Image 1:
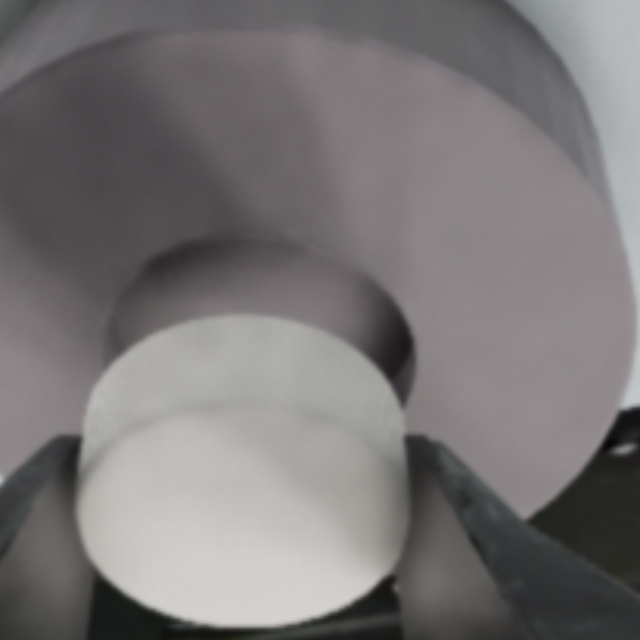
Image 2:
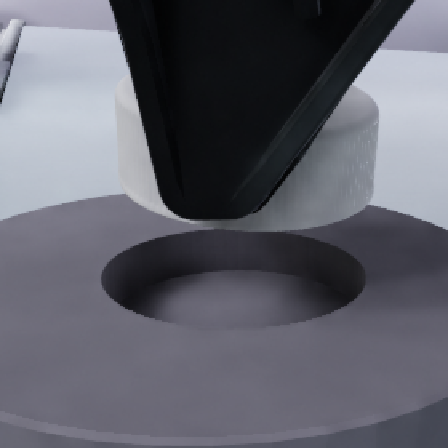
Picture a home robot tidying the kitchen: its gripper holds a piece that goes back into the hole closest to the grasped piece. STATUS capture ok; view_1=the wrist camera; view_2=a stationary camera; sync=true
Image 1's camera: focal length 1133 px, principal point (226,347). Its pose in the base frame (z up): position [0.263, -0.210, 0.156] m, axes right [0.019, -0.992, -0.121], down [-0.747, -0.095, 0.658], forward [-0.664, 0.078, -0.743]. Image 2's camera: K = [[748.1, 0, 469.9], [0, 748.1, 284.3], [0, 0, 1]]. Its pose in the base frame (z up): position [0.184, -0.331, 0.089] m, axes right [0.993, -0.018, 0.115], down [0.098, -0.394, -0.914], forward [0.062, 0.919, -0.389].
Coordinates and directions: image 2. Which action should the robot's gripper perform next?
Swing the piece's tail end 6° away from the camera, pivoting on its leading end. Move the piece 2 mm left. Then push it straight in.
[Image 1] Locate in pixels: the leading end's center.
(244,439)
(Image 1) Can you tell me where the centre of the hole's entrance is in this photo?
(256,362)
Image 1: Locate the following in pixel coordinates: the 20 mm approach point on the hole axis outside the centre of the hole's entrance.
(241,461)
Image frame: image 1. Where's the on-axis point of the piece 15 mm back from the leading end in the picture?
(241,523)
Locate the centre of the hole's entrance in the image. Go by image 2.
(240,271)
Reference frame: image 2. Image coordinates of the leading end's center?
(252,179)
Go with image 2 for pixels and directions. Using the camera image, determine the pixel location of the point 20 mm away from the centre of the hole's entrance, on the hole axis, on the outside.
(239,166)
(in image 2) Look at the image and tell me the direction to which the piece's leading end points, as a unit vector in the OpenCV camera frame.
[-0.15, 0.87, 0.47]
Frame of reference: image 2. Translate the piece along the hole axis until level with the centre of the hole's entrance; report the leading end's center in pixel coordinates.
(252,272)
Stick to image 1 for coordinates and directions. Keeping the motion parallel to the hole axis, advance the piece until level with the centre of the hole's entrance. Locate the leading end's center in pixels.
(257,351)
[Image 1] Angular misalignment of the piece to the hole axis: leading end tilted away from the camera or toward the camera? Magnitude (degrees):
away, 2°
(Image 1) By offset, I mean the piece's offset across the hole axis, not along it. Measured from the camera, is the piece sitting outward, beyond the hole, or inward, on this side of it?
Inward
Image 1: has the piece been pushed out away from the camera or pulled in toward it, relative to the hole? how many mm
pulled in toward the camera, 2 mm
